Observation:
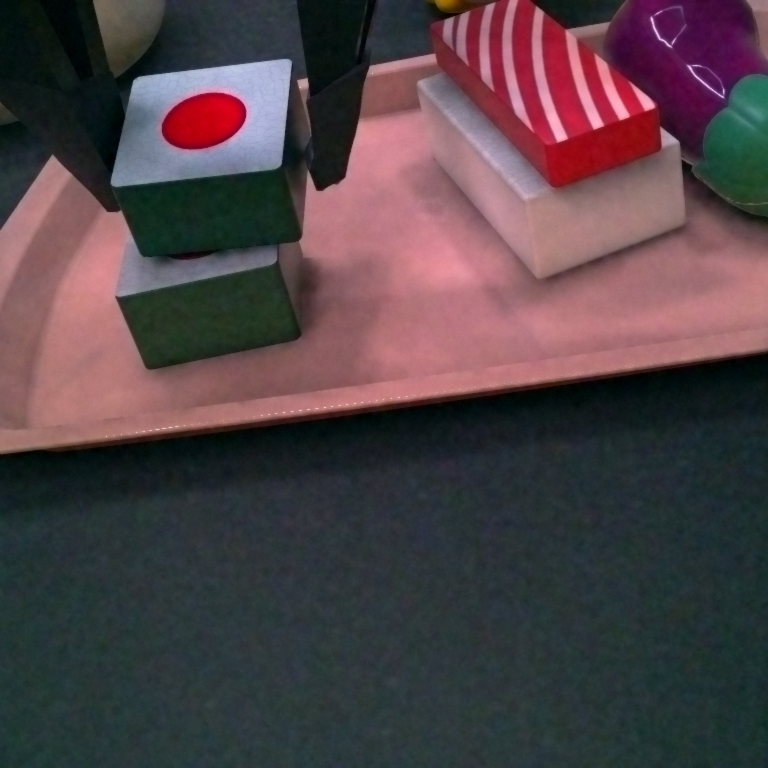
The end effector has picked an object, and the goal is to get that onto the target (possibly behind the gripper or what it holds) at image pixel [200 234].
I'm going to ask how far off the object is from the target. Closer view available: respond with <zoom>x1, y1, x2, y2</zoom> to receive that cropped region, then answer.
<zoom>50, 10, 430, 390</zoom>
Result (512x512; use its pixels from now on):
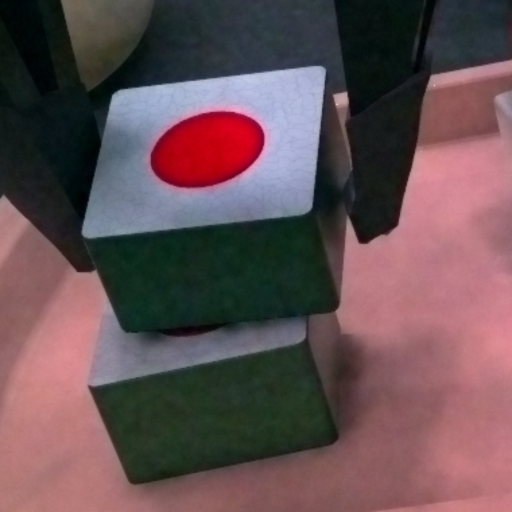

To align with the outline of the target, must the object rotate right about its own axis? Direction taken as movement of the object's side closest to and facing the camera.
Yes
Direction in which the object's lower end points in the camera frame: [0.15, 0.63, 0.76]
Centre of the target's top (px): (202, 302)
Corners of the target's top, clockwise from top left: (109, 268), (312, 224), (307, 340), (83, 387)
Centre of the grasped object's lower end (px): (240, 247)
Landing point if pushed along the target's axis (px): (248, 272)
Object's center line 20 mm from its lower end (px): (209, 154)

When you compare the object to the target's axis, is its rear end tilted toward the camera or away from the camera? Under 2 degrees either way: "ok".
Toward

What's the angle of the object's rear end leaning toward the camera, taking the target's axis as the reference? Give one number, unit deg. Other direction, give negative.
12
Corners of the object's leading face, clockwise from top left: (148, 187), (352, 163), (341, 314), (120, 336)

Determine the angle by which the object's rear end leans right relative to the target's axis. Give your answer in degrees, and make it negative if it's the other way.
0

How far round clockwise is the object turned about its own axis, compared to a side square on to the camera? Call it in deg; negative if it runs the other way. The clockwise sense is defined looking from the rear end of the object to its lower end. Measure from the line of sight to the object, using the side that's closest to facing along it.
18

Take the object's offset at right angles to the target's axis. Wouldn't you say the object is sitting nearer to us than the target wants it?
No

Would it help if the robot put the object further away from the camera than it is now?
No

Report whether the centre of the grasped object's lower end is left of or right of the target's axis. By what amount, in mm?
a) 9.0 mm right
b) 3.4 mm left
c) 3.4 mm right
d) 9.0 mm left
a

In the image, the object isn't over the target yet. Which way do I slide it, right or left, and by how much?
Left, 9.0 mm
